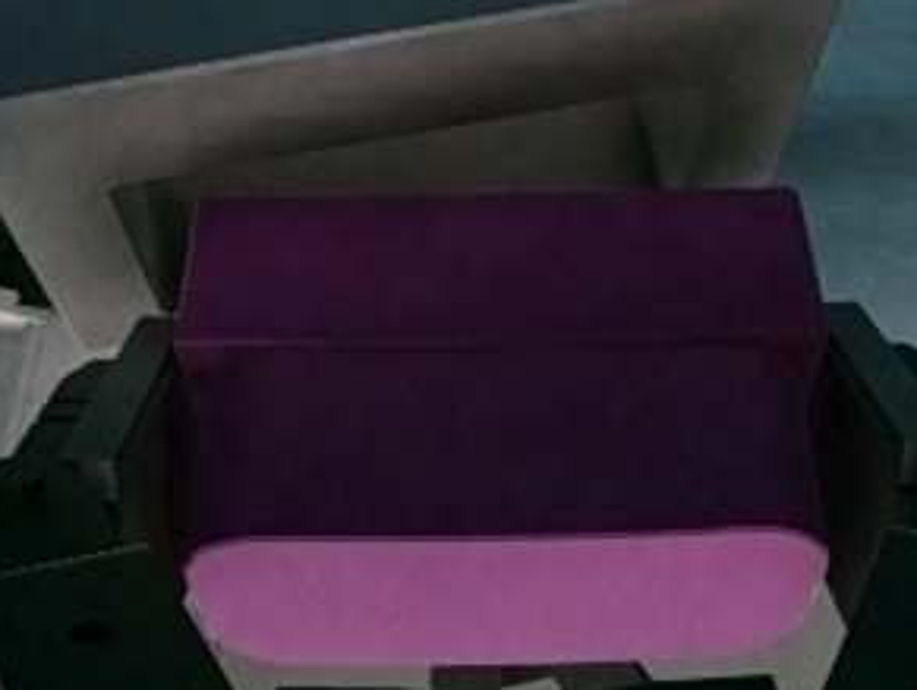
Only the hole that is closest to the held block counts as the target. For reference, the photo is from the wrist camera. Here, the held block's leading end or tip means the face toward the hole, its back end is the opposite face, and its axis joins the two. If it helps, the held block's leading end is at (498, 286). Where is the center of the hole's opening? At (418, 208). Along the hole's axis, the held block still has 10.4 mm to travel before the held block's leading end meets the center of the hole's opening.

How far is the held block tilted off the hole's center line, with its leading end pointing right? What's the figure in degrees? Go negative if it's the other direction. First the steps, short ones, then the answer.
Leading end at (498, 286)
30 mm back along its center line: (505, 526)
If it were straight, that would be at (560, 546)
The difference has a component of 49.9 px left
At about 10.1 px/mm, that's 49.9 / 10.1 = 4.9 mm
Its back end leans asin(4.9 / 30) = 9° that way, so its leading end points right
Answer: 9
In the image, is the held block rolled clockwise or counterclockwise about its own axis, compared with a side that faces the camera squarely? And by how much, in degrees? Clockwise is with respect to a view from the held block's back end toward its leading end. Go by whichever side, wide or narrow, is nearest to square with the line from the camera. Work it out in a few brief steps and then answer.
Across its leading end, its midline runs from (215, 289) to (778, 278)
Square to the camera, that would run from (216, 293) to (779, 274)
So it's rolled about 1° clockwise
Answer: clockwise, 1°
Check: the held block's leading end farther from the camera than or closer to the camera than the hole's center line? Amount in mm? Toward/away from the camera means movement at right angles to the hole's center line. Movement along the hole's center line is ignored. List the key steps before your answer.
Leading end at (498, 286), hole at (418, 208)
Gap along the axis ≈ 10.4 mm
Pushed straight in, it lands at (478, 204)
Its miss has a component of 9.1 px farther from the camera
Scale that way ≈ 4.08 px/mm
Offset = 9.1 / 4.08 = 2.2 mm
Answer: farther, 2.2 mm
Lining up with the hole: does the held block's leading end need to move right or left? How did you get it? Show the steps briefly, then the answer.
Leading end at (498, 286), hole at (418, 208)
Gap along the axis ≈ 10.4 mm
Pushed straight in, it lands at (478, 204)
Its miss has a component of 59.3 px right
Scale that way ≈ 8.91 px/mm
Offset = 59.3 / 8.91 = 6.7 mm
Answer: left
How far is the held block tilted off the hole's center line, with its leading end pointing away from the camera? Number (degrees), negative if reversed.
15
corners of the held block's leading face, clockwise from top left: (193, 195), (801, 183), (758, 360), (234, 370)
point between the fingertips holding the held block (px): (500, 400)
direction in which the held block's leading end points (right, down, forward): [0.01, -0.71, 0.71]
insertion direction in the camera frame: [-0.19, -0.84, 0.51]
